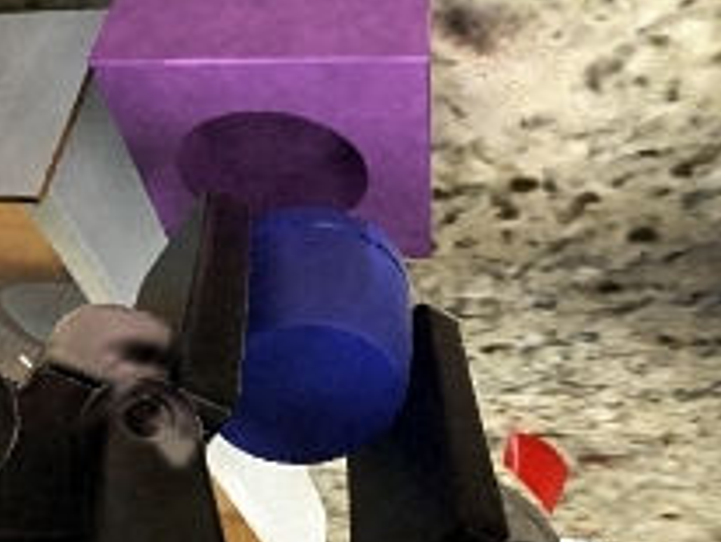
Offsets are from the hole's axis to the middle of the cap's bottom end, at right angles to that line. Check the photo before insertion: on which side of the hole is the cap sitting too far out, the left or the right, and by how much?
The right, 7.8 mm

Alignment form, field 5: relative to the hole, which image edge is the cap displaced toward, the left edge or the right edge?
Right edge

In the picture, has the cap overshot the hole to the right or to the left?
It has overshot to the right.

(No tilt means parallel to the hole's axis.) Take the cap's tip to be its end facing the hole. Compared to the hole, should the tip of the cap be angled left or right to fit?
Right.

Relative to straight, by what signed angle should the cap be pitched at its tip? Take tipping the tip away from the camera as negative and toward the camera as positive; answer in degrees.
+21°

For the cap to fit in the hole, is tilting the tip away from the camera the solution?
No
